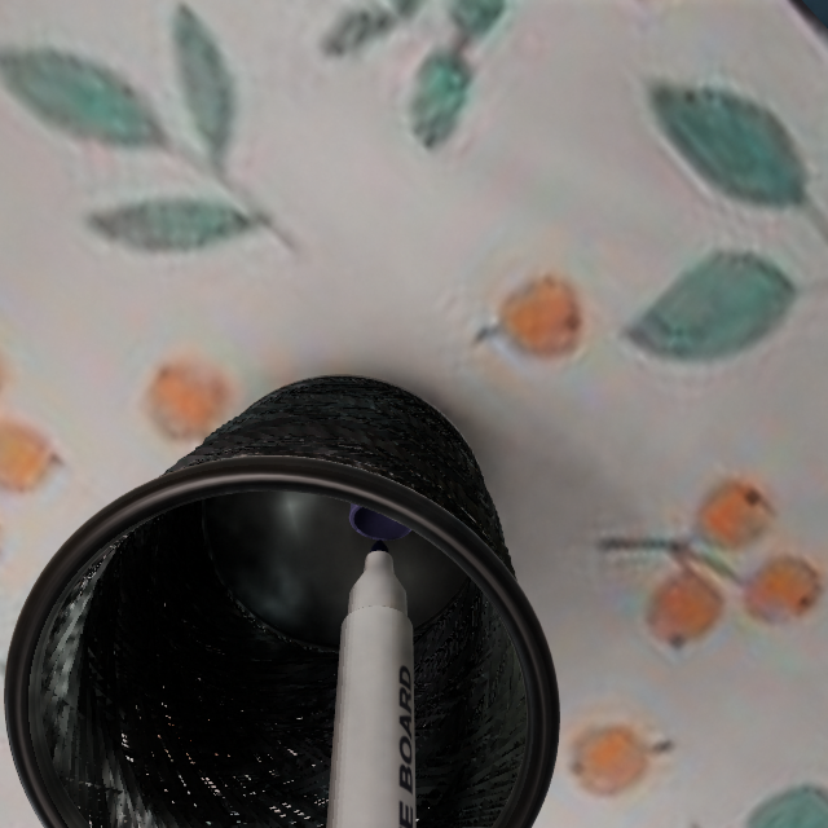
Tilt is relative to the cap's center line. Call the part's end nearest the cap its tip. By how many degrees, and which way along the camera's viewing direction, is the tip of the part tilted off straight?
9° away from the camera

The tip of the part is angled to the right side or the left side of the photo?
It is angled to the left side.

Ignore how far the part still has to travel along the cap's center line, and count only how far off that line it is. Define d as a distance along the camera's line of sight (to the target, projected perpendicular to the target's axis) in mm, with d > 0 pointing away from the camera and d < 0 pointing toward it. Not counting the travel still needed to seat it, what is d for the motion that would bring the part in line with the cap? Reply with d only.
-3.4
